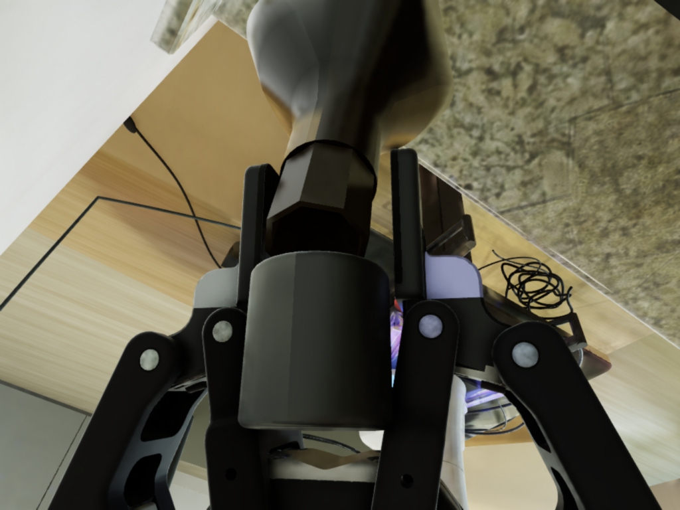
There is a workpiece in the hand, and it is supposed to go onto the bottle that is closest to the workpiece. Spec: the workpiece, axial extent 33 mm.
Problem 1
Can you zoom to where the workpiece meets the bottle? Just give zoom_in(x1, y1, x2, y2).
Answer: zoom_in(120, 40, 530, 450)
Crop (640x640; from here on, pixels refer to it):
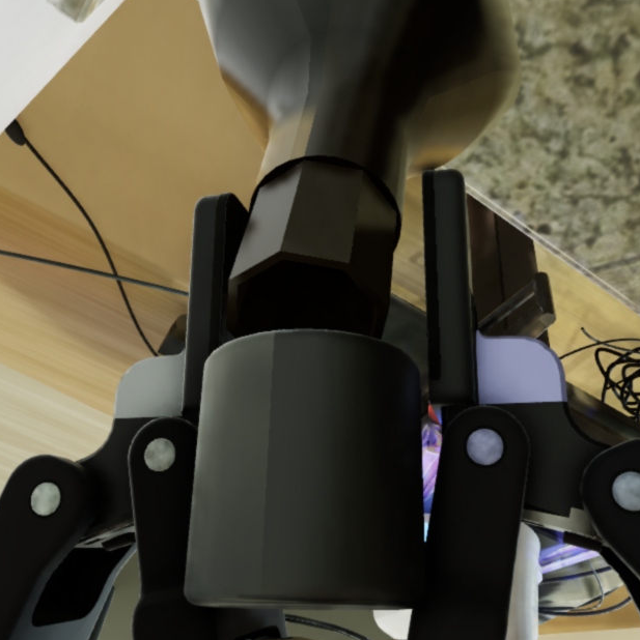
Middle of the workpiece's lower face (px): (312,365)
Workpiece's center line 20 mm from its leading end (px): (308,504)
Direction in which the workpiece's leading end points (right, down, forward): [0.01, -0.93, 0.37]
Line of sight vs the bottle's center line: 42°
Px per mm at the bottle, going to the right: 6.6
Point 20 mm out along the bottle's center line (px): (284,419)
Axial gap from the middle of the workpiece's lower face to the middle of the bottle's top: 7.6 mm
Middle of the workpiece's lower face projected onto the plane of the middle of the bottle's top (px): (319,330)

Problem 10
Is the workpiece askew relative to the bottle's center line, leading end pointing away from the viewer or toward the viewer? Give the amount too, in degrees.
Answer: 24° toward

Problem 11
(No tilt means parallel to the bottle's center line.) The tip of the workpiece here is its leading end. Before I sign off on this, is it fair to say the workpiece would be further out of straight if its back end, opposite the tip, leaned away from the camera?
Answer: Yes

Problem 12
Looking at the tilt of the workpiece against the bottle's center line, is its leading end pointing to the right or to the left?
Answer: Left

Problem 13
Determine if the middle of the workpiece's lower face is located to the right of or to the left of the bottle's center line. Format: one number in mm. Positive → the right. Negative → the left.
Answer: 2.5

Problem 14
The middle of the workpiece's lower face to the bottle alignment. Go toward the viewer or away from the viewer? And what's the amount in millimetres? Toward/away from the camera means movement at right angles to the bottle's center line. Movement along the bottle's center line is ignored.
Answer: 1.9 mm toward

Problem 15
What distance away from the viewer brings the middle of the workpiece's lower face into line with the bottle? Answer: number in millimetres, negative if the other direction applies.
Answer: -1.9
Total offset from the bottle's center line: 3.1 mm
